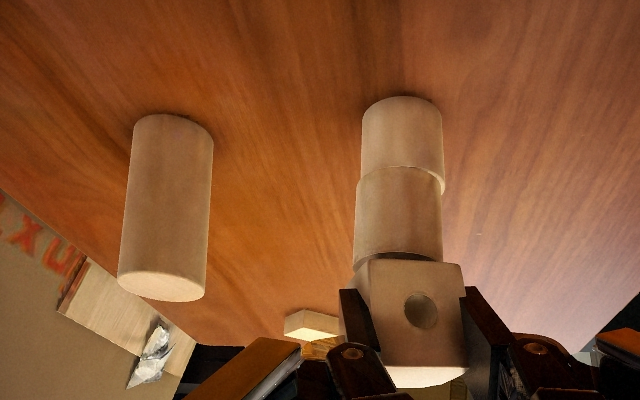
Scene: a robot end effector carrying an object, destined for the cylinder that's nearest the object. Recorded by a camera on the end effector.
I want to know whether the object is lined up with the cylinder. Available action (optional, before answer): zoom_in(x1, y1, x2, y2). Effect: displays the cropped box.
zoom_in(310, 200, 510, 400)
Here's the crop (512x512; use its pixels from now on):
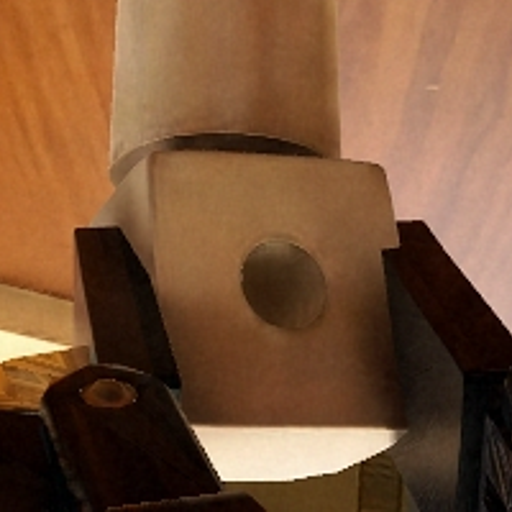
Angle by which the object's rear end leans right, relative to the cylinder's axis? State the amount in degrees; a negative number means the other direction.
5
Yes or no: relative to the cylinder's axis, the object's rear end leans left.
No
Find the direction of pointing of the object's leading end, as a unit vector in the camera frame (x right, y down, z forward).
[-0.03, -0.88, 0.48]
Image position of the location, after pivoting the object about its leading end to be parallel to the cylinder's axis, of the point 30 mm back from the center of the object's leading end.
(225, 453)
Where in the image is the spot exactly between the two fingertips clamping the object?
(244, 299)
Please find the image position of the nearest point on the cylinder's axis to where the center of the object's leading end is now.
(224, 206)
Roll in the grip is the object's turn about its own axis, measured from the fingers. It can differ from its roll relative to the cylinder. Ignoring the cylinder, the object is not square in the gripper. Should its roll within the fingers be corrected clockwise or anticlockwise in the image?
Anticlockwise
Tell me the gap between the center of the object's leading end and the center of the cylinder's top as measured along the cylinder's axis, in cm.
0.34 cm
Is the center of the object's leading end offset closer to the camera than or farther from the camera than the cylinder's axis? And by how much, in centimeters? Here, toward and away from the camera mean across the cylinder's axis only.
Closer, 0.30 cm
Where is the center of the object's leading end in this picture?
(224, 198)
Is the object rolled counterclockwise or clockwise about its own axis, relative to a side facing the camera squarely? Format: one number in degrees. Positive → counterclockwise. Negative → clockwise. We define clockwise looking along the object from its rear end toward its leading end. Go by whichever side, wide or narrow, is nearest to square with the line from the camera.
-22
